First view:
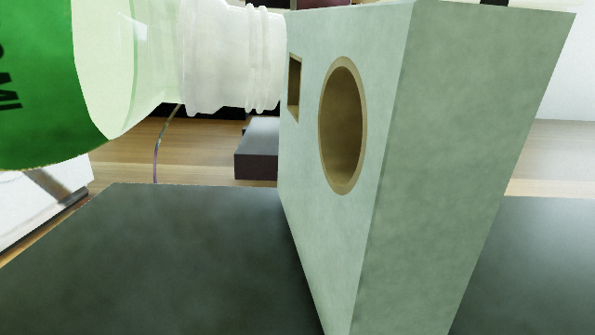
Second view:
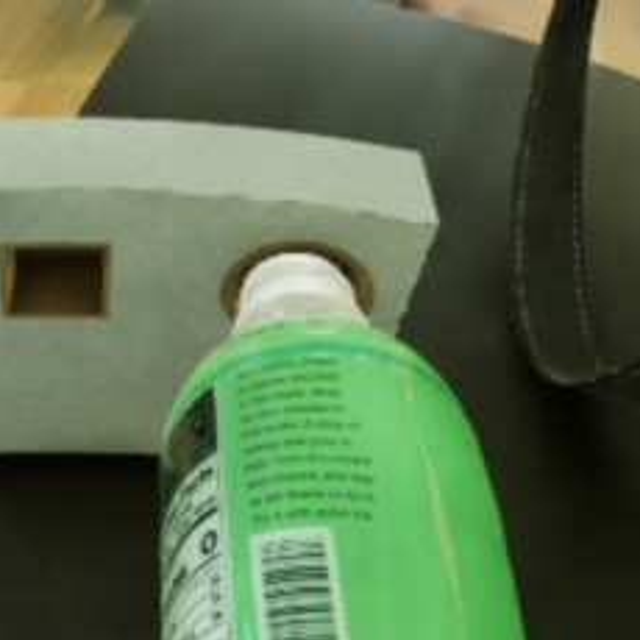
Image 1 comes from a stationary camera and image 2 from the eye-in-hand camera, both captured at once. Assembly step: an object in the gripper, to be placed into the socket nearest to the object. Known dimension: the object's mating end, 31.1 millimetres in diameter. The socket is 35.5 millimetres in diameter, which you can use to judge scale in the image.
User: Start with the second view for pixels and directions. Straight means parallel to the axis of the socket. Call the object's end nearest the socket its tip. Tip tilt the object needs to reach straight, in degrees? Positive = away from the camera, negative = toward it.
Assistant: -5°
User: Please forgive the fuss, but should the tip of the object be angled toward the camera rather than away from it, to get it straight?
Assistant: Yes
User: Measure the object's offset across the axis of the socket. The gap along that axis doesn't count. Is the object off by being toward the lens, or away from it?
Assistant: Toward the lens, 18 mm.
